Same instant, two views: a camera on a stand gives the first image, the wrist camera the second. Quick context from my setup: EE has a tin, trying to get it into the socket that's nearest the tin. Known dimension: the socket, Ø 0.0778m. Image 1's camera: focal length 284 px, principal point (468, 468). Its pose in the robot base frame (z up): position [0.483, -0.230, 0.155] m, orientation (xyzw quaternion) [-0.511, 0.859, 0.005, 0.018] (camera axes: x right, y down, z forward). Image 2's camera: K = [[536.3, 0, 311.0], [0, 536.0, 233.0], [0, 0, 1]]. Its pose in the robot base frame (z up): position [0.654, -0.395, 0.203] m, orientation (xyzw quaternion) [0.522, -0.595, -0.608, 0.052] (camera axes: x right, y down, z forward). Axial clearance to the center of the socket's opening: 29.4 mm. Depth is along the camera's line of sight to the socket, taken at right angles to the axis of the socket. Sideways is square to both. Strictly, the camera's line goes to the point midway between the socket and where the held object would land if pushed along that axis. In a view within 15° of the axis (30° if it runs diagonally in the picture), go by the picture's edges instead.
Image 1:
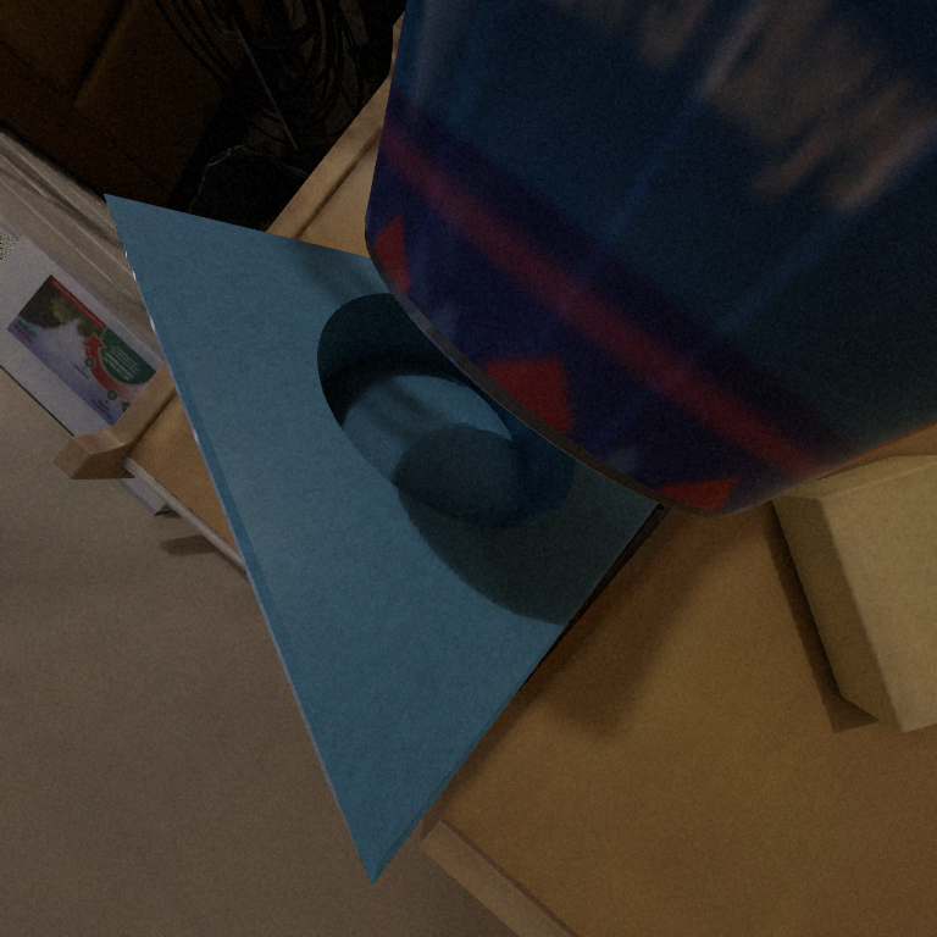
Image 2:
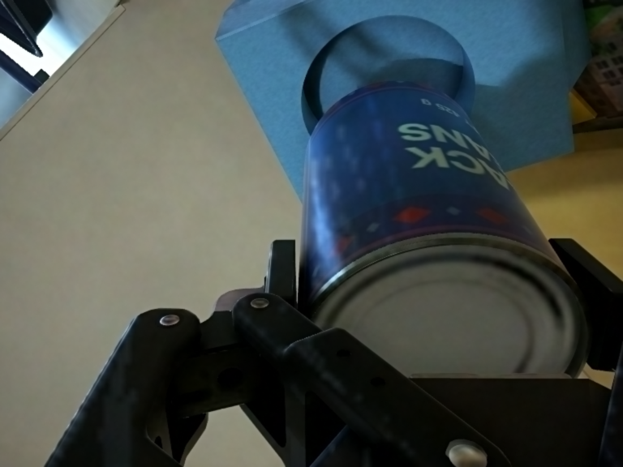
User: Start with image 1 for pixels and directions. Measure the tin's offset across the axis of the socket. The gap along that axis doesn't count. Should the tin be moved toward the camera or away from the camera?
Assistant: away from the camera
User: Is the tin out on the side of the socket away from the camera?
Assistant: No
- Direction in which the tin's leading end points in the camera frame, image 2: [0.01, -0.55, 0.84]
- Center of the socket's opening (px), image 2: (387, 102)
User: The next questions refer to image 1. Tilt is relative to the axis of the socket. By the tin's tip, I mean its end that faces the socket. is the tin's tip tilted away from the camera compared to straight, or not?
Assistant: no
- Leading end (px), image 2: (390, 164)
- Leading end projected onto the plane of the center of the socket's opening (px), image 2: (384, 129)
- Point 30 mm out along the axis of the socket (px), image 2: (394, 137)
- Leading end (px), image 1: (568, 344)
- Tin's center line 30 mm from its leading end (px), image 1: (747, 116)
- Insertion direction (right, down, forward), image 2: [0.01, -0.66, 0.75]
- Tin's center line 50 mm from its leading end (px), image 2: (406, 227)
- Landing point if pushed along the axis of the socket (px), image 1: (483, 433)
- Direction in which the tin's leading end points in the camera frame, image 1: [-0.46, 0.60, 0.66]
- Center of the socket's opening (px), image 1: (472, 393)
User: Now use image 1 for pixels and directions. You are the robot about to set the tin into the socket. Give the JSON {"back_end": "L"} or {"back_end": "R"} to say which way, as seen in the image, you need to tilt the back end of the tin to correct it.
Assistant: {"back_end": "R"}
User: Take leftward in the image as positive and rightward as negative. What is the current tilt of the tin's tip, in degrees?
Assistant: -6°
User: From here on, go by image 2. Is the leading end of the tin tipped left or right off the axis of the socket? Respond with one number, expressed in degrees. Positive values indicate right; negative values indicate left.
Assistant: -2
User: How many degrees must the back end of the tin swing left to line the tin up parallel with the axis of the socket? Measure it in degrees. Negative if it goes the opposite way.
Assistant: 2
